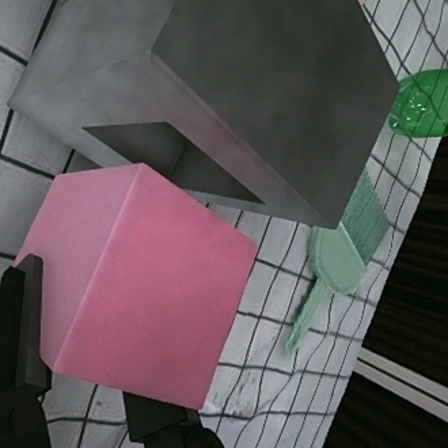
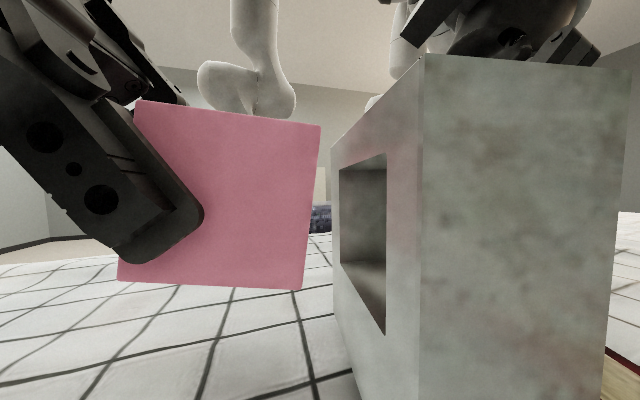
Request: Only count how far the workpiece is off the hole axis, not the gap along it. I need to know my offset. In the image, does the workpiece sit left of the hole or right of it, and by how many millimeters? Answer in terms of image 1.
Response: Right of it, 1.2 mm
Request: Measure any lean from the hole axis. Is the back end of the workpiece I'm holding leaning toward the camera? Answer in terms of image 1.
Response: Yes.
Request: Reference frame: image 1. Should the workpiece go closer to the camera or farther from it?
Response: Farther
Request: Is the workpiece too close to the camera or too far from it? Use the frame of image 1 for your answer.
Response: Too close
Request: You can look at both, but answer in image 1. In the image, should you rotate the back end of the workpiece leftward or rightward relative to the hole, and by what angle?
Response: Leftward, 4°
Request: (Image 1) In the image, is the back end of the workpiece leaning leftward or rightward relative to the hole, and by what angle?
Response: Rightward, 4°
